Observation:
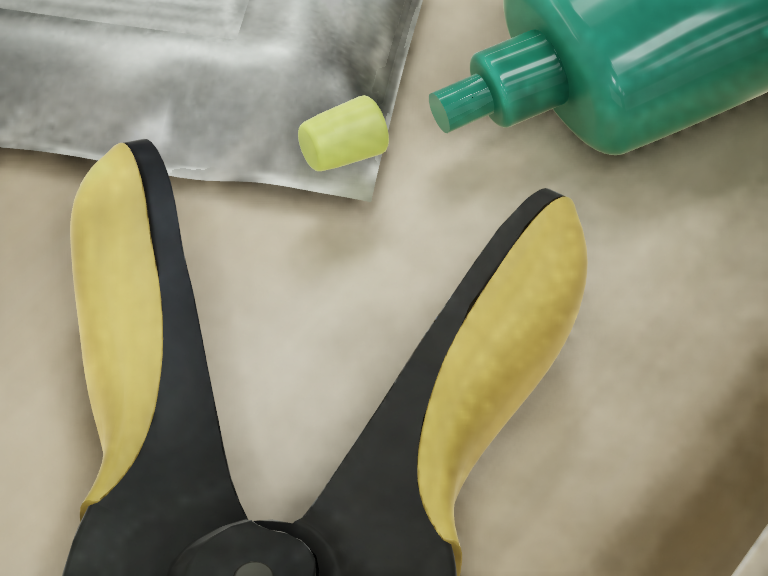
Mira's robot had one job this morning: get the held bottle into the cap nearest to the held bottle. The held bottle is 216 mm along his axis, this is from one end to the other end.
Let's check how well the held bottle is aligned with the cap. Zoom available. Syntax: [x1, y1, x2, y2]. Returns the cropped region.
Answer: [250, 0, 530, 280]
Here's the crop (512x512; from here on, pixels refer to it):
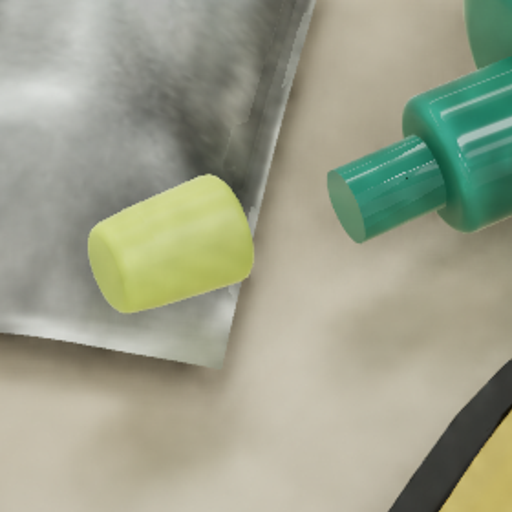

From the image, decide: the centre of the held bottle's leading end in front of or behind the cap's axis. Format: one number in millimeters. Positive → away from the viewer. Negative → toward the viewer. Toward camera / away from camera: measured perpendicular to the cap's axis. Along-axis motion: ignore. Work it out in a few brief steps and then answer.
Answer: Leading end at [345, 207], cap at [230, 225]
Gap along the axis ≈ 14.6 mm
Pushed straight in, it lands at [227, 250]
Its miss has a component of 11.4 px away from the viewer
Scale that way ≈ 3.37 px/mm
Offset = 11.4 / 3.37 = 3.4 mm
Answer: +3.4

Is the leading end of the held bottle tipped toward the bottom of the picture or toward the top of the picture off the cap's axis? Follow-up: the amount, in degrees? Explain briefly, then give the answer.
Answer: Leading end at [345, 207]
10 mm back along its center line: [426, 172]
If it were straight, that would be at [425, 178]
The difference has a component of 5.1 px toward the top of the picture
At about 9.2 px/mm, that's 5.1 / 9.2 = 0.6 mm
Its tail end leans asin(0.6 / 10) = 3° that way, so its leading end points toward the bottom of the picture
Answer: down, 3°

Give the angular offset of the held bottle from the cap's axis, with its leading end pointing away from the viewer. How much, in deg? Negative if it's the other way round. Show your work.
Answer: Leading end at [345, 207]
10 mm back along its center line: [426, 172]
If it were straight, that would be at [425, 178]
The difference has a component of 3.4 px toward the viewer
At about 3.77 px/mm, that's 3.4 / 3.77 = 0.9 mm
Its tail end leans asin(0.9 / 10) = 5° that way, so its leading end points away from the viewer
Answer: +5
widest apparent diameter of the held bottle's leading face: 79 px
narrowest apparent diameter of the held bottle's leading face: 24 px
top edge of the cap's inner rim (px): [214, 182]
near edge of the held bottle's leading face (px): [357, 203]
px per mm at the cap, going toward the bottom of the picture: 9.5
